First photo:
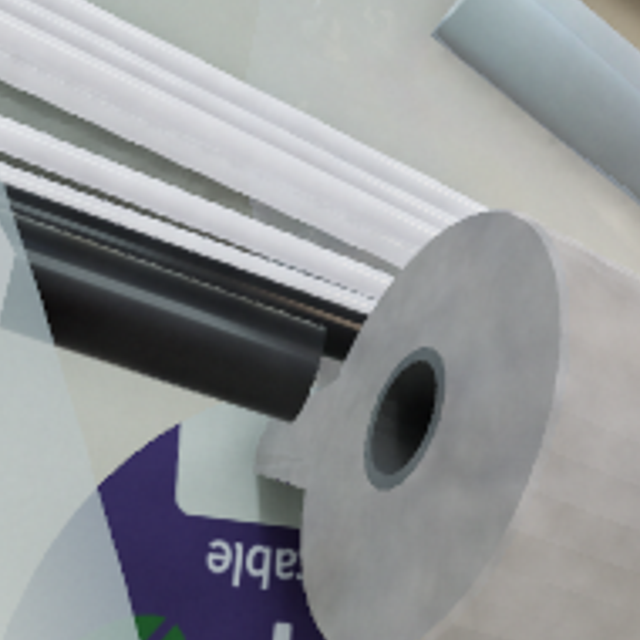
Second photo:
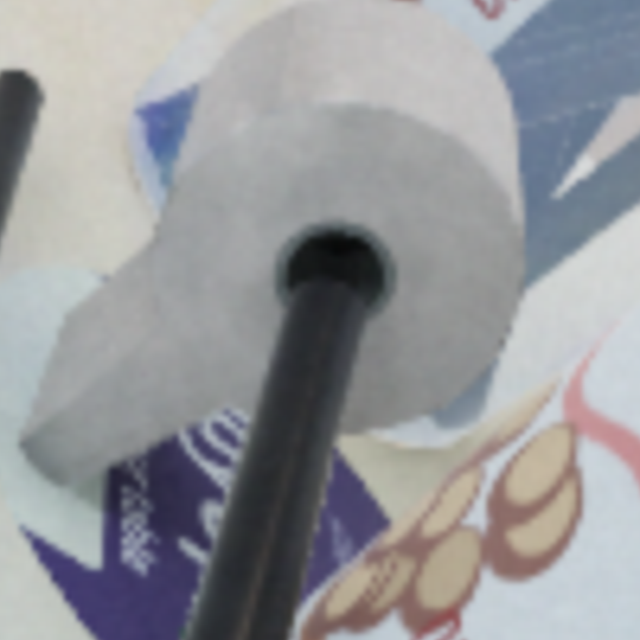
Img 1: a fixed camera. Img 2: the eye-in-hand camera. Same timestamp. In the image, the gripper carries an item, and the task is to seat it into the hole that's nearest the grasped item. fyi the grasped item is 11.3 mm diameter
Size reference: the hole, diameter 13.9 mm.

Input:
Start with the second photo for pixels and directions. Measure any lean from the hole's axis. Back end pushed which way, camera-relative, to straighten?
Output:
Toward the camera.

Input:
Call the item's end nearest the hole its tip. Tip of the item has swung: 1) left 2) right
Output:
2

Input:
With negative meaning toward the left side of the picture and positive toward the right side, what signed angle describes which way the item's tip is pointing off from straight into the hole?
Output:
+4°

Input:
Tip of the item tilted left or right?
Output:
Right
